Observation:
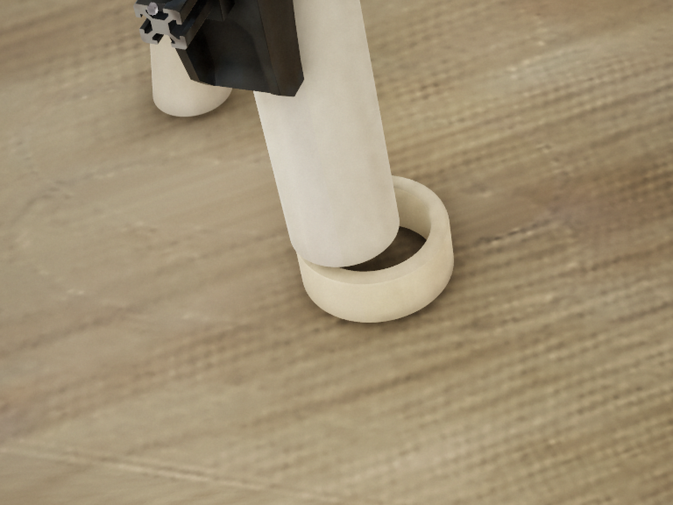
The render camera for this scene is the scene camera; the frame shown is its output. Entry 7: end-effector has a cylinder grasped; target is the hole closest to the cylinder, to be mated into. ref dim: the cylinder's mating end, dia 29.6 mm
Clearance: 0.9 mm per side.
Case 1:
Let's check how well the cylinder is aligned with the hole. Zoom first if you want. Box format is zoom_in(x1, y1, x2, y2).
zoom_in(230, 0, 610, 380)
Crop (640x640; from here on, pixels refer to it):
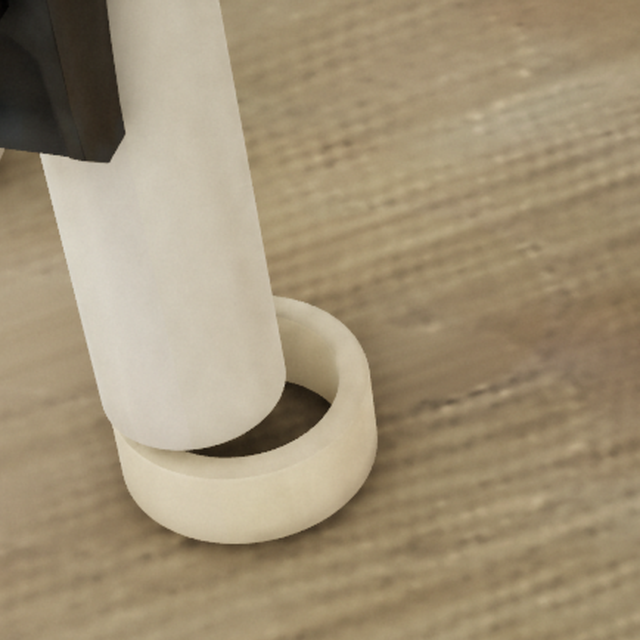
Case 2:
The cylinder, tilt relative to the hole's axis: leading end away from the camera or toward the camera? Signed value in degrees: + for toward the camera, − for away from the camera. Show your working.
If it were straight, the cylinder would be seen about 46° from end-on
It's seen about 47° from end-on
Its back end leans 47 - 46 = 1° away from the camera, so its leading end points toward the camera
Answer: 1
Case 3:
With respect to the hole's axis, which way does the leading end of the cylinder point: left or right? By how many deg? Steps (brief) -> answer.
Leading end at (193, 384)
50 mm back along its center line: (141, 138)
If it were straight, that would be at (147, 139)
The difference has a component of 5.4 px left
At about 6.88 px/mm, that's 5.4 / 6.88 = 0.8 mm
Its back end leans asin(0.8 / 50) = 1° that way, so its leading end points right
Answer: right, 1°
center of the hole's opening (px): (237, 380)
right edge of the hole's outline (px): (339, 362)
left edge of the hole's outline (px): (135, 399)
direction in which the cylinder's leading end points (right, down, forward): [0.15, 0.70, 0.69]
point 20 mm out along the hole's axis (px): (221, 287)
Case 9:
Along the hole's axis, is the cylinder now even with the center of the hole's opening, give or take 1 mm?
yes
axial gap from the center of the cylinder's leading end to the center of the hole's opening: 0.6 mm
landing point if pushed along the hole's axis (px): (193, 387)
